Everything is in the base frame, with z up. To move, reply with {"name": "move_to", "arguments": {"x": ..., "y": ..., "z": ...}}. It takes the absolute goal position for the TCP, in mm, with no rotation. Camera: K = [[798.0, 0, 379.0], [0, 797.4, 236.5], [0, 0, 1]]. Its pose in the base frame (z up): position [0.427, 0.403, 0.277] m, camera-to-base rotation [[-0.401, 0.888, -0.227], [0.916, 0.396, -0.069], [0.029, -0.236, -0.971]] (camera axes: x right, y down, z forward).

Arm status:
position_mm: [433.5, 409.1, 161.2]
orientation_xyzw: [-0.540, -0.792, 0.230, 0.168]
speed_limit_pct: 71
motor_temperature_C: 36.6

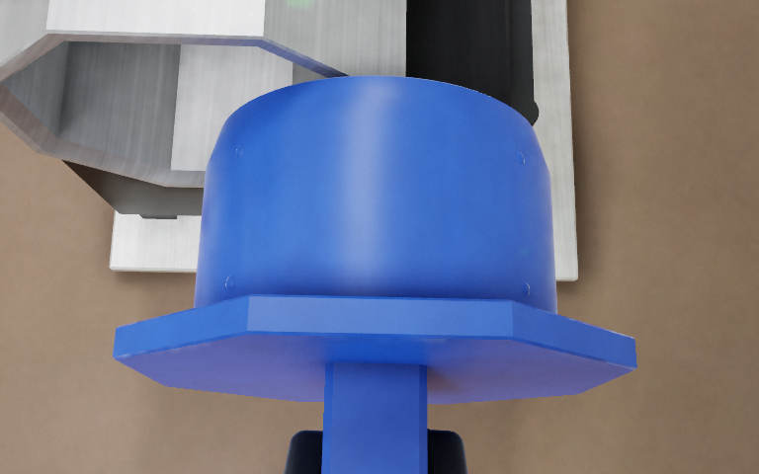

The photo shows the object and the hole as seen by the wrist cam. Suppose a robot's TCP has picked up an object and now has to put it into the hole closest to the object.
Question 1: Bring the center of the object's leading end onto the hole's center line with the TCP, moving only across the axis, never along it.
{"name": "move_to", "arguments": {"x": 443.4, "y": 385.3, "z": 160.6}}

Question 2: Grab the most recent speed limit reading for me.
71%
